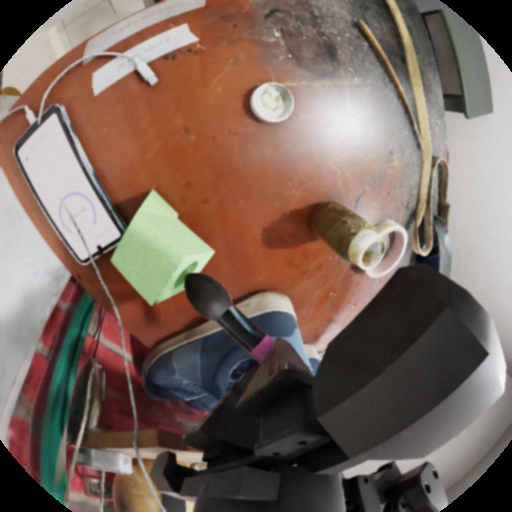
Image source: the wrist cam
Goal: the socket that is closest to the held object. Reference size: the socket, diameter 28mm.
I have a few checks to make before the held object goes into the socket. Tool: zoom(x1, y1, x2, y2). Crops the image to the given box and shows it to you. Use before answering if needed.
zoom(130, 220, 310, 400)
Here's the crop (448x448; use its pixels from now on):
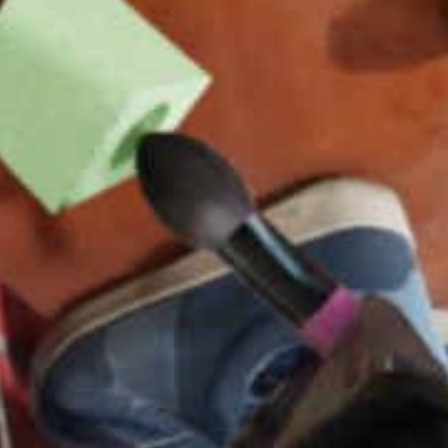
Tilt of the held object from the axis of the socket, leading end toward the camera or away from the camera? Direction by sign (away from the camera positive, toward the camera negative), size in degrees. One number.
8.5
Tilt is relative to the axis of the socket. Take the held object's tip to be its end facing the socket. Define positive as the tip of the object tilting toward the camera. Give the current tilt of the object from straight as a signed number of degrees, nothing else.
-8.5
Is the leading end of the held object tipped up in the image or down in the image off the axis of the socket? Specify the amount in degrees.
3.8° up
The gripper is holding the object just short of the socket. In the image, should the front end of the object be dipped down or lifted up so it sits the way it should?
down
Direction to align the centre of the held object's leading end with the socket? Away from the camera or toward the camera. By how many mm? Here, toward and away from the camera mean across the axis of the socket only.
Can't tell exactly from this view: somewhere between 2.0 mm toward and 12.0 mm away. A closer look or another angle would help.
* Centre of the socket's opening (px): [139, 136]
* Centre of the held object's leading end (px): [143, 138]
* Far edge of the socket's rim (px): [146, 142]
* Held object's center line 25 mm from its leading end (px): [200, 197]
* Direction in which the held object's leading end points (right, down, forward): [-0.74, -0.64, 0.21]
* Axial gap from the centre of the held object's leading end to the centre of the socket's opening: 3.9 mm
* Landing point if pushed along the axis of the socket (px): [134, 129]
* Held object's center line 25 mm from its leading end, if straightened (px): [206, 194]
